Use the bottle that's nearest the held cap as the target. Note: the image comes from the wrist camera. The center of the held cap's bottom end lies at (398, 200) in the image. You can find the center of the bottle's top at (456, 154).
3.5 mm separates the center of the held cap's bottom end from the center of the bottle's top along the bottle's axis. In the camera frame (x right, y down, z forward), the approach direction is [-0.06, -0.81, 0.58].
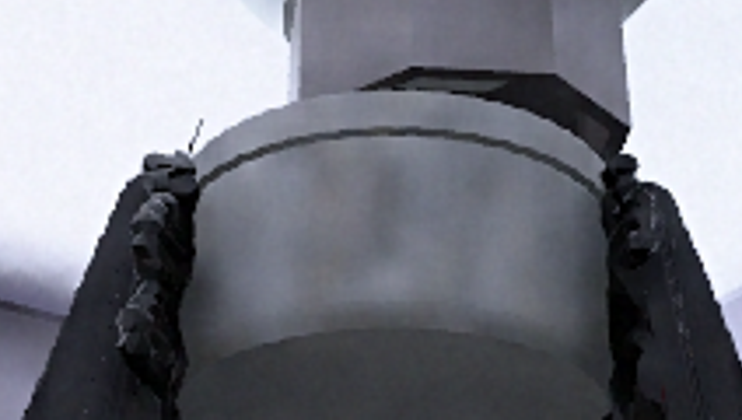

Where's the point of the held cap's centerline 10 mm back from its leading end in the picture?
(395, 338)
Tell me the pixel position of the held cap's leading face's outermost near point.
(392, 86)
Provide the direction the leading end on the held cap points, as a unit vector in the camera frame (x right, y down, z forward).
[-0.02, -0.81, 0.59]
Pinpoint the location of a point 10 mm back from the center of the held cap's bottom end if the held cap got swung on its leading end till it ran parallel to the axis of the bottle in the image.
(400, 339)
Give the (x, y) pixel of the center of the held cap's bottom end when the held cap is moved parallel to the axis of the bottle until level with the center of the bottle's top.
(397, 155)
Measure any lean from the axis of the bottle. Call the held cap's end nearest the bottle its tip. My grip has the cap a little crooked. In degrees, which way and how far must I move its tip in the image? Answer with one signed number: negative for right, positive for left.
2°
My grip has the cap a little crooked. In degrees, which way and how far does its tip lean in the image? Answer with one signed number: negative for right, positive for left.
-2°
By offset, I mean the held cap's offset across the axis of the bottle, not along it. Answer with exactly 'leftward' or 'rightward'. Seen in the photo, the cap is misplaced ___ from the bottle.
leftward
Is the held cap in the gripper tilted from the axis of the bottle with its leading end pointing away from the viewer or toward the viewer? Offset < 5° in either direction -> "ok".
ok
